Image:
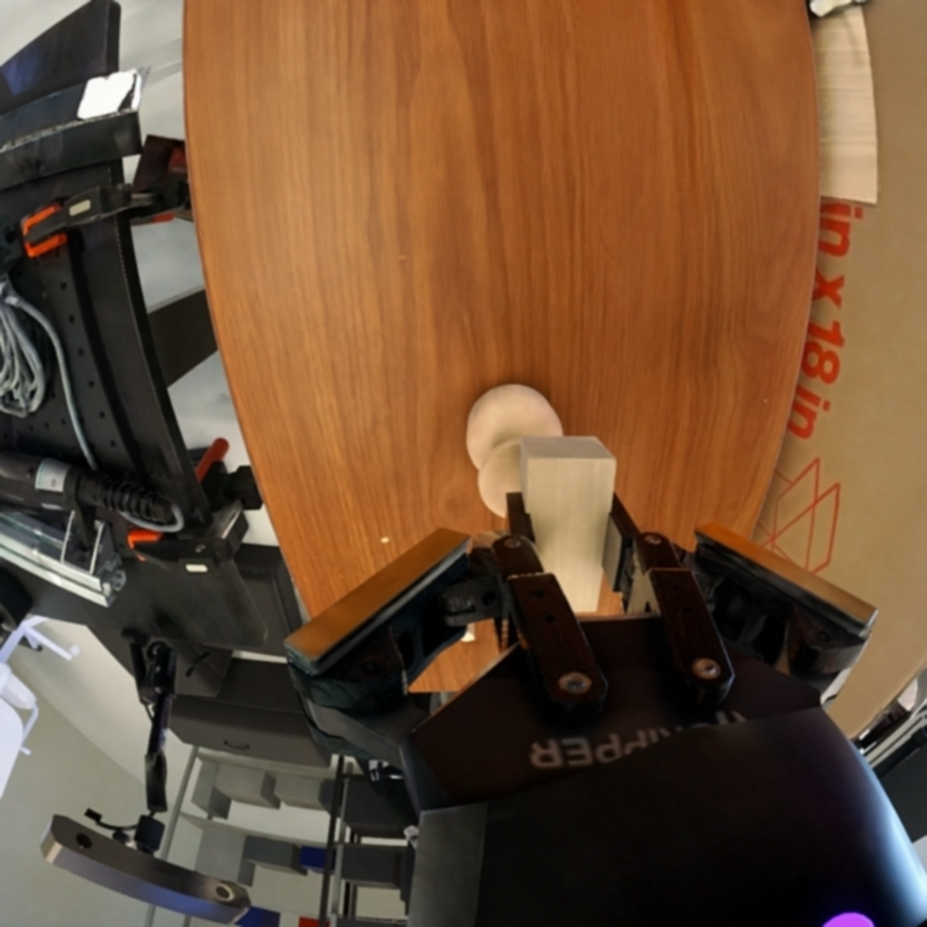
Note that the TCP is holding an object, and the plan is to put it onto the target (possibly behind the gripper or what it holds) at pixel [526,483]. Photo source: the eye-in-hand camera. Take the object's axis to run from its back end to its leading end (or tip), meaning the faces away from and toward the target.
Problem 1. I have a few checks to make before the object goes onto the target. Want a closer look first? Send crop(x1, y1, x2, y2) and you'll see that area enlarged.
crop(420, 420, 660, 660)
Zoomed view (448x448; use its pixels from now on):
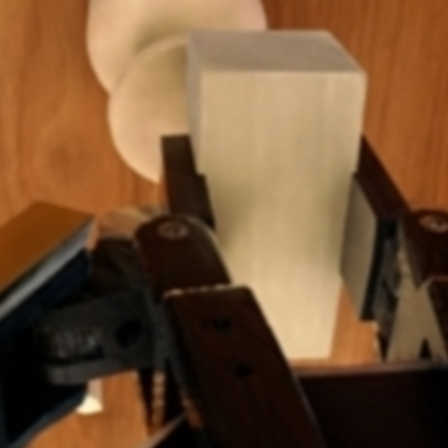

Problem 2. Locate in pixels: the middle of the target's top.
(198, 118)

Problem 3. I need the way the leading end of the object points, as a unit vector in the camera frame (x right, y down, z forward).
[0.05, -0.32, 0.95]

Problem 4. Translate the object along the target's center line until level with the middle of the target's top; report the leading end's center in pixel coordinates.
(238, 125)

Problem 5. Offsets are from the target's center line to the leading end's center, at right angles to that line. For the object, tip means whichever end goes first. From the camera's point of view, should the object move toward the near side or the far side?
Toward the near side.

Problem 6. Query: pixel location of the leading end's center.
(250, 166)

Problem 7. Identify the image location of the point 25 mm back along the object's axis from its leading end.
(268, 221)

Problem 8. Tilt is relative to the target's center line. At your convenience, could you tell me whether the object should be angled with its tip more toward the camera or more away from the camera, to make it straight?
Toward

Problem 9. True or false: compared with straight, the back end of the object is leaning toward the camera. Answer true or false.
true

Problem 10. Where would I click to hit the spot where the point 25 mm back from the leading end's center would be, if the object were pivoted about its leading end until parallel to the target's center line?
(274, 243)

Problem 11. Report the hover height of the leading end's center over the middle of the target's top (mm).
15.8 mm

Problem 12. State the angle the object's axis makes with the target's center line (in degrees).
13°
